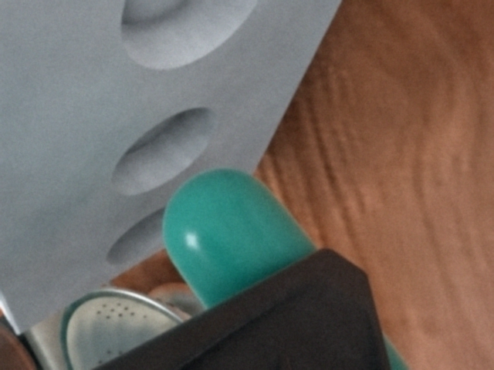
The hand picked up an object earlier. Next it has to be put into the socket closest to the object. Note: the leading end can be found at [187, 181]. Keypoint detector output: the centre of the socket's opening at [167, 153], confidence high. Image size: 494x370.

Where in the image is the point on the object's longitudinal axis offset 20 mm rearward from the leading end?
[247, 257]
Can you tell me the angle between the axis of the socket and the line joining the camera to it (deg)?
66°
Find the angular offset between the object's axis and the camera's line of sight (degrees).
85°
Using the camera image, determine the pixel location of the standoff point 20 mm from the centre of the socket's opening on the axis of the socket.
[218, 219]
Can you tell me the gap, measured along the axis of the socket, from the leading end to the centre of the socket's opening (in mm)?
12.1 mm
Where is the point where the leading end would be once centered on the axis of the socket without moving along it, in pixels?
[197, 192]
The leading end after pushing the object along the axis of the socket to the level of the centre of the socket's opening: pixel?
[153, 138]
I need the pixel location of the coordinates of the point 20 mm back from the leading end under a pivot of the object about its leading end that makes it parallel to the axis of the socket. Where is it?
[246, 257]
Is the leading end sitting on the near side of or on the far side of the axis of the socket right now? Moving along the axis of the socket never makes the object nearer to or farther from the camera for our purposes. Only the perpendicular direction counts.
near side
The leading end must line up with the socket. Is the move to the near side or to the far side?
far side
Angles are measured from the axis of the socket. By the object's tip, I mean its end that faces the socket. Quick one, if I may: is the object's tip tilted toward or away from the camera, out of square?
Toward
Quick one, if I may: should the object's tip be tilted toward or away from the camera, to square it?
Away
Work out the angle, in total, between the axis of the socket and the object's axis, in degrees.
15°
